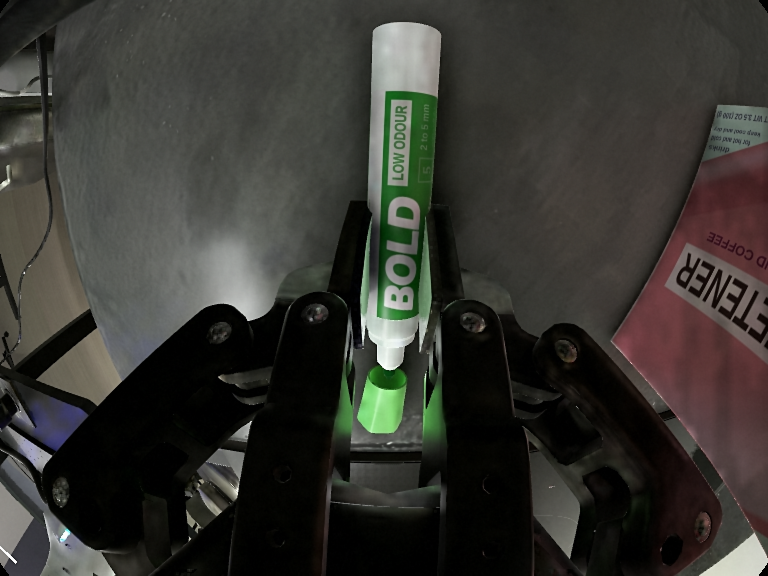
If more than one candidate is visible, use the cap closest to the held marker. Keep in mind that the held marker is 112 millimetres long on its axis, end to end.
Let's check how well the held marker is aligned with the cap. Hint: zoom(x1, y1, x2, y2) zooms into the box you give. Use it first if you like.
zoom(340, 300, 460, 420)
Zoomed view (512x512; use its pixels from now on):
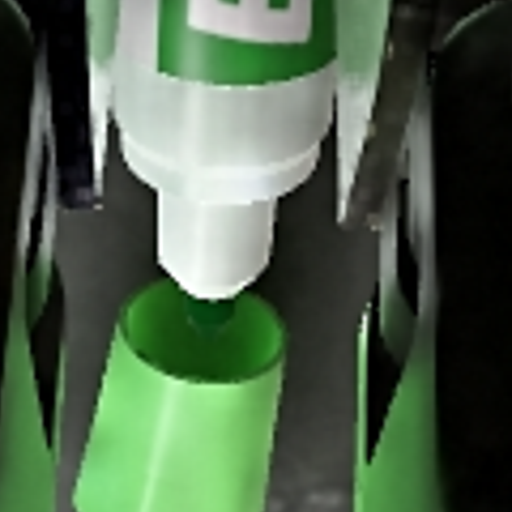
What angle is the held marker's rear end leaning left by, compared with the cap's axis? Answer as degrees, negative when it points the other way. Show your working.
Leading end at (208, 335)
20 mm back along its center line: (220, 139)
If it were straight, that would be at (245, 140)
The difference has a component of 24.9 px left
At about 12.81 px/mm, that's 24.9 / 12.81 = 1.9 mm
Its rear end leans asin(1.9 / 20) = 5° that way, so its leading end points right
=> 5
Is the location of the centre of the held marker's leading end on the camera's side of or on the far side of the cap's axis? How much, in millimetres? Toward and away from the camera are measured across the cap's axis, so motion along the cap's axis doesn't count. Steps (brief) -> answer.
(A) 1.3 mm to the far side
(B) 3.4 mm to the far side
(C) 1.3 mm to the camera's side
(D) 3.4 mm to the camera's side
Leading end at (208, 335), cap at (203, 327)
Gap along the axis ≈ 2.1 mm
Pushed straight in, it lands at (204, 353)
Its miss has a component of 24.7 px towards the camera
Scale that way ≈ 7.2 px/mm
Offset = 24.7 / 7.2 = 3.4 mm
=> D
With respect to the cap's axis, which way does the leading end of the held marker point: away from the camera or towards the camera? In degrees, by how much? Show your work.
Leading end at (208, 335)
20 mm back along its center line: (220, 139)
If it were straight, that would be at (245, 140)
The difference has a component of 2.9 px towards the camera
At about 6.63 px/mm, that's 2.9 / 6.63 = 0.4 mm
Its rear end leans asin(0.4 / 20) = 1° that way, so its leading end points away from the camera
=> away, 1°
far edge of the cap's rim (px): (212, 282)
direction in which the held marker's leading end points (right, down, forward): [-0.04, 0.91, 0.42]
